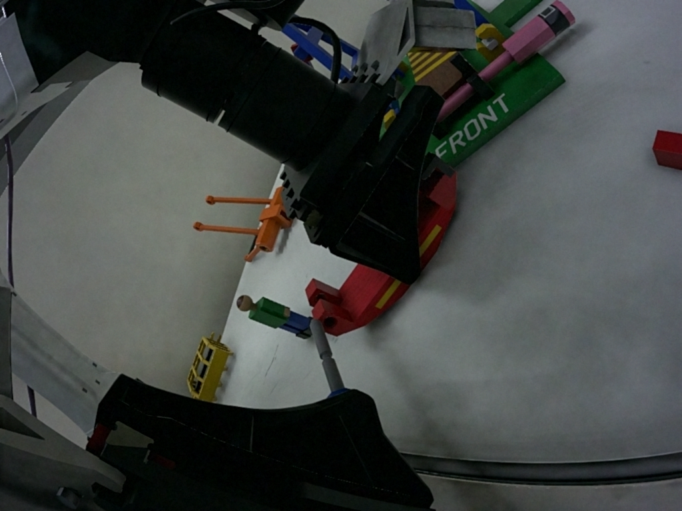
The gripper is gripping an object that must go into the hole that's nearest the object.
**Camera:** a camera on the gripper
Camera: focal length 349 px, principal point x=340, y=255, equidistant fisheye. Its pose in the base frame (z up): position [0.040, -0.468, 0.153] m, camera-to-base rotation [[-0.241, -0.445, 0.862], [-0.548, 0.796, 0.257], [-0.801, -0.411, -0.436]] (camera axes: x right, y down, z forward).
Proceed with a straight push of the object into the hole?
No. Shift the object 9.6 mm right and 6.3 mm farther from the camera. Then guide it straight in.
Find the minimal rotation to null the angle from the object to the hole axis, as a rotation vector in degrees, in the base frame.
[0, 0, 0]
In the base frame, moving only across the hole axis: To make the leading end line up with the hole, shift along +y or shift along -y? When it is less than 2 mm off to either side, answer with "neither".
-y
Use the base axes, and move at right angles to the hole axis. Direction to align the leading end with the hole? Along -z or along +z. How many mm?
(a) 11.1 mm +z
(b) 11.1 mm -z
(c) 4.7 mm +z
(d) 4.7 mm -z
b
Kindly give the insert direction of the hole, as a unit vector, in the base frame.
[1.00, 0.00, 0.02]
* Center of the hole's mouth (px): x=321, y=299
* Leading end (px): x=314, y=321
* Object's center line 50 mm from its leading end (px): x=332, y=374
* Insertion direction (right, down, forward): [-0.26, -0.45, 0.85]
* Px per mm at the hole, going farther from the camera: 1.1
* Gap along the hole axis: 29.4 mm
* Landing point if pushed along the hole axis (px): x=306, y=297
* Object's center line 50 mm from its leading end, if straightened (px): x=332, y=374
